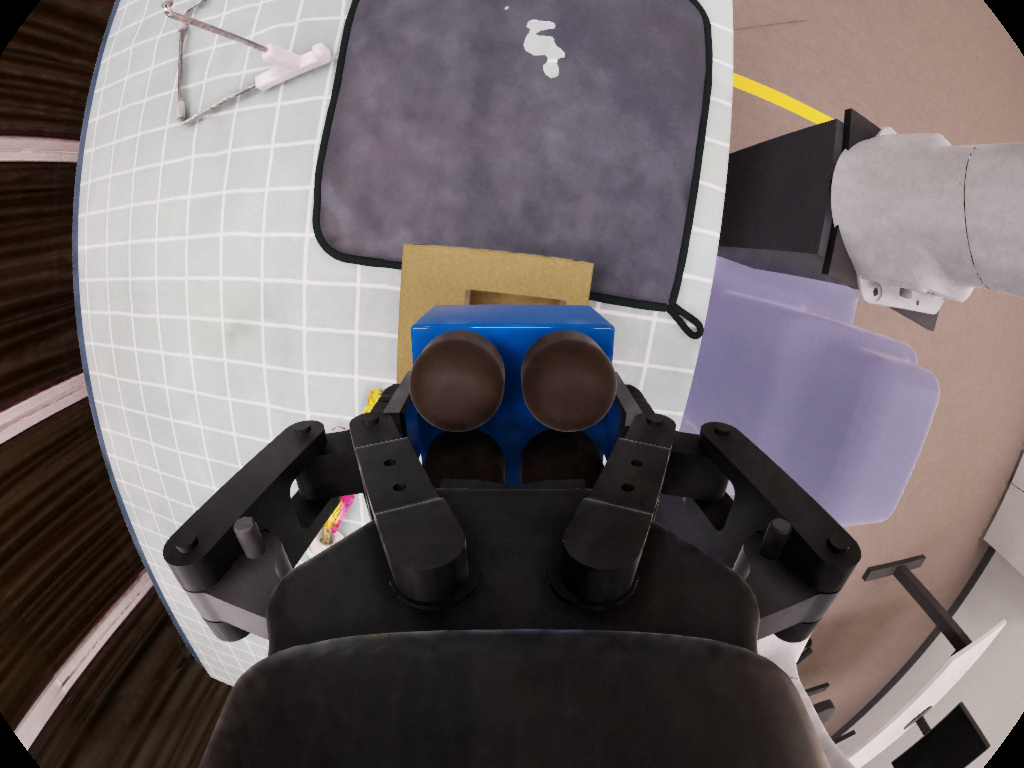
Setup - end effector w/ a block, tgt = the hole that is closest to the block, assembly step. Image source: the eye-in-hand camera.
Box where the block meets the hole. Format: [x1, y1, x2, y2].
[300, 200, 610, 510]
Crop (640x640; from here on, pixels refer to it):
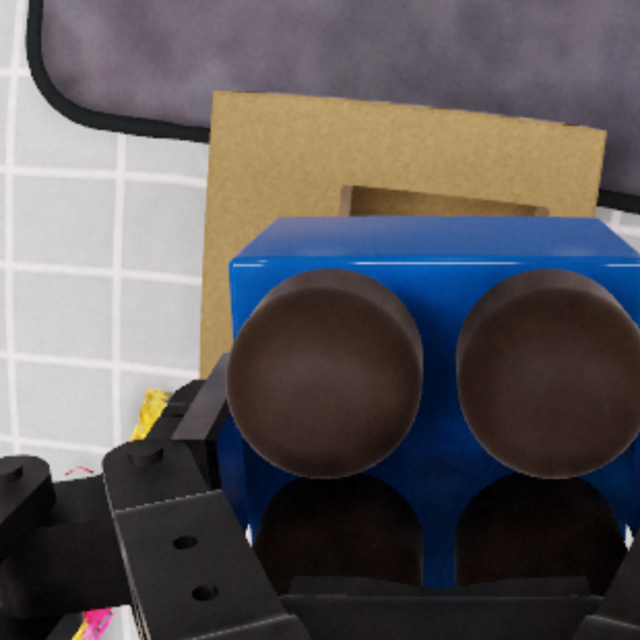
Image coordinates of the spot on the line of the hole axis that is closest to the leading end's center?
(429, 416)
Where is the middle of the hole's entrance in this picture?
(434, 296)
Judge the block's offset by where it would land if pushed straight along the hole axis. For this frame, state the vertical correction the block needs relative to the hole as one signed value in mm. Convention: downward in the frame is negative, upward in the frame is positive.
-9.0 mm
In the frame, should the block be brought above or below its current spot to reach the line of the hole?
Below
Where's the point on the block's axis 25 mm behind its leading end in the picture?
(438, 421)
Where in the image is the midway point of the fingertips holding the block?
(438, 407)
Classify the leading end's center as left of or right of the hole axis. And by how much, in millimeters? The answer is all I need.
1.6 mm right
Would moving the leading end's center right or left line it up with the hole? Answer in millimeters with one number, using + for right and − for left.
-1.6
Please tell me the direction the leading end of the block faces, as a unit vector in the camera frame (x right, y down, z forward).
[-0.01, -0.34, 0.94]
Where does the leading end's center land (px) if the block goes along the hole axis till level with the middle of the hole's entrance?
(439, 268)
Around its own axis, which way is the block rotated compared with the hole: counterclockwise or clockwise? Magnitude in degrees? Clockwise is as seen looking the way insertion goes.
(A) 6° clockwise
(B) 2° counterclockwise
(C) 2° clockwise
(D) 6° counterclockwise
D
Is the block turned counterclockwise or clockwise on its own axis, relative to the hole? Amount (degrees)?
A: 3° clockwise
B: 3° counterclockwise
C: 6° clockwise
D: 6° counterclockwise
D
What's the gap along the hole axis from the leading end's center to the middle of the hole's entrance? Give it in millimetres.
Can't tell exactly from nearly end-on: about 95 to 123 mm. A look from the side would settle it.
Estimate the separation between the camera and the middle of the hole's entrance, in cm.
26.9 cm
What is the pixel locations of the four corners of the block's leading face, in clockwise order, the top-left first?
(272, 217), (602, 217), (583, 511), (290, 511)
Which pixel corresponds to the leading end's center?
(437, 372)
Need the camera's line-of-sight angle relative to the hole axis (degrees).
13
